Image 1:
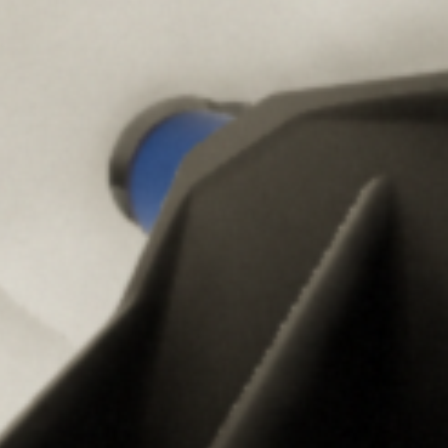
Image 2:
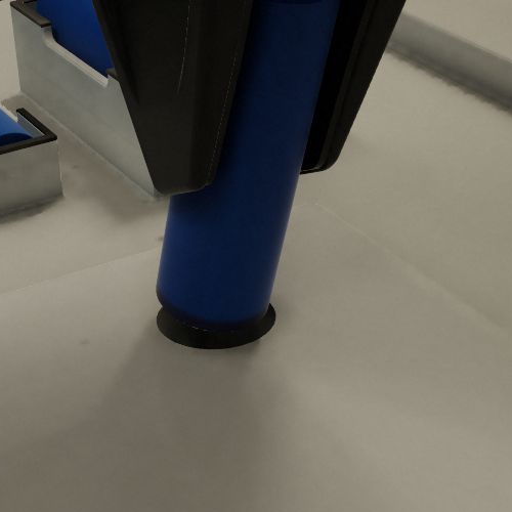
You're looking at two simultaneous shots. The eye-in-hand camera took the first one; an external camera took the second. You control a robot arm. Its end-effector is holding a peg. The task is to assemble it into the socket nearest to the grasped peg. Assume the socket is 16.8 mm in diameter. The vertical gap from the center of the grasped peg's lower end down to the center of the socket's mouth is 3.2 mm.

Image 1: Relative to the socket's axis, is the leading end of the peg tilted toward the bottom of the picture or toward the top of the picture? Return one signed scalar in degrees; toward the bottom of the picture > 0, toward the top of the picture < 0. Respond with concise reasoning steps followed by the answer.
Leading end at [190, 179]
10 mm back along its center line: [229, 192]
If it were straight, that would be at [221, 214]
The difference has a component of 19.2 px toward the top of the picture
At about 8.66 px/mm, that's 19.2 / 8.66 = 2.2 mm
Its back end leans asin(2.2 / 10) = 13° that way, so its leading end points toward the bottom of the picture
So: 13
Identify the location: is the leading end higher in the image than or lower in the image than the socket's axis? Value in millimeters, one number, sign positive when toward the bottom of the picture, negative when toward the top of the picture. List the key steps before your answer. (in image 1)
Leading end at [190, 179], socket at [180, 166]
Gap along the axis ≈ 3.2 mm
Pushed straight in, it lands at [181, 169]
Its miss has a component of 3.4 px toward the bottom of the picture
Scale that way ≈ 8.02 px/mm
Offset = 3.4 / 8.02 = 0.4 mm
So: 0.4
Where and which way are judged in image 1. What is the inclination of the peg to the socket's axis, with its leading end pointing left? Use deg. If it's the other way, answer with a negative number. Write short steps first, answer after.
Leading end at [190, 179]
10 mm back along its center line: [229, 192]
If it were straight, that would be at [221, 214]
The difference has a component of 9.1 px right
At about 8.96 px/mm, that's 9.1 / 8.96 = 1.0 mm
Its back end leans asin(1.0 / 10) = 6° that way, so its leading end points left
So: 6
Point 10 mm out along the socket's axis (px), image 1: [209, 199]
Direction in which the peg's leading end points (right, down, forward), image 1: [-0.47, -0.02, 0.88]
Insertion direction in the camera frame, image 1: [-0.39, -0.26, 0.88]
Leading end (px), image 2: [211, 297]
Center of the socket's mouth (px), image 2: [215, 316]
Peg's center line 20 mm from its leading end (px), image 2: [236, 179]
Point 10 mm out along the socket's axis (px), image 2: [213, 254]
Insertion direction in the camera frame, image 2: [0.06, 0.83, 0.56]
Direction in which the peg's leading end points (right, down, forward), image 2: [-0.13, 0.72, 0.68]
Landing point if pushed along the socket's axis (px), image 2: [212, 316]
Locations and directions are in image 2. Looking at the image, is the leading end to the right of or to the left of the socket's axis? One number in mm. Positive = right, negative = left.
-0.4
